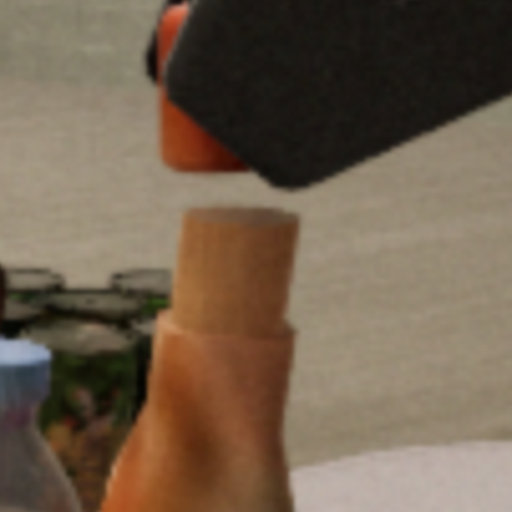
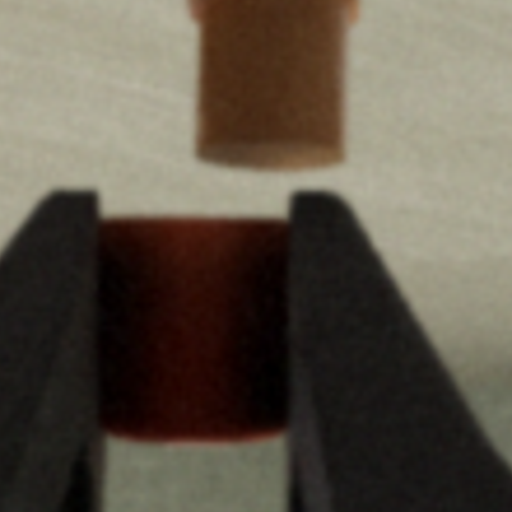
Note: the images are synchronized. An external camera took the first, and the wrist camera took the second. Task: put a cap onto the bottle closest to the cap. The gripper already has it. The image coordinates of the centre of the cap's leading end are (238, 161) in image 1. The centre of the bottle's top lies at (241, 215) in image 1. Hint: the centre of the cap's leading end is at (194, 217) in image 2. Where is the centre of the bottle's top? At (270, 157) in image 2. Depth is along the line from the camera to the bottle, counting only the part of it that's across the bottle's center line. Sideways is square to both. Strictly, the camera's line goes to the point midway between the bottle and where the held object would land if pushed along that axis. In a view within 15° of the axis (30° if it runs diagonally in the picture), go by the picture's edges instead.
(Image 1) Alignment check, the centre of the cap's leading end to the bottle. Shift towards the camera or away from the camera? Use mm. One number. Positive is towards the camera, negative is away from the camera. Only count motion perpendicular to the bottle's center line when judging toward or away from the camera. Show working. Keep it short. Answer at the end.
Image 1: leading end at (238, 161), bottle at (241, 215)
Image 2: leading end at (194, 217), bottle at (270, 157)
Let g be the gap along the axis, d the offset away from image 1's camera, and s the offset to the right in image 1
s ≈ -0.8 mm
In image 1 it looks 4.6 mm out along the axis: 0.98 g + 0.17 d = 4.6
In image 2 it looks -4.5 mm across the axis (right is positive): -0.98 d + 0.18 s = -4.5
Solving: g = 3.9 mm, d = 4.4 mm
Final answer: +4.4
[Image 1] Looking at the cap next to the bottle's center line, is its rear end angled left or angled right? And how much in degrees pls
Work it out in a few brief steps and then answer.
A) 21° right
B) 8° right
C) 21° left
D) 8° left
Leading end at (238, 161)
10 mm back along its center line: (236, 41)
If it were straight, that would be at (255, 39)
The difference has a component of 18.0 px left
At about 12.94 px/mm, that's 18.0 / 12.94 = 1.4 mm
Its rear end leans asin(1.4 / 10) = 8° that way, so its leading end points right
Final answer: D
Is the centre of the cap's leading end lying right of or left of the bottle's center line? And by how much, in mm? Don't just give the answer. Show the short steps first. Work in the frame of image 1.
Leading end at (238, 161), bottle at (241, 215)
Gap along the axis ≈ 3.8 mm
Pushed straight on, it lands at (232, 205)
Its miss has a component of 10.3 px left
Scale that way ≈ 12.61 px/mm
Offset = 10.3 / 12.61 = 0.8 mm
Final answer: 0.8 mm left
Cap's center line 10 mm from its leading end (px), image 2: (194, 381)
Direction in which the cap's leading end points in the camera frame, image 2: [0.00, -0.99, 0.16]
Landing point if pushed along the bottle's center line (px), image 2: (196, 155)
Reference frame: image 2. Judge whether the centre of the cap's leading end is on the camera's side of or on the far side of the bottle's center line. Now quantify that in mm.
0.1 mm to the far side
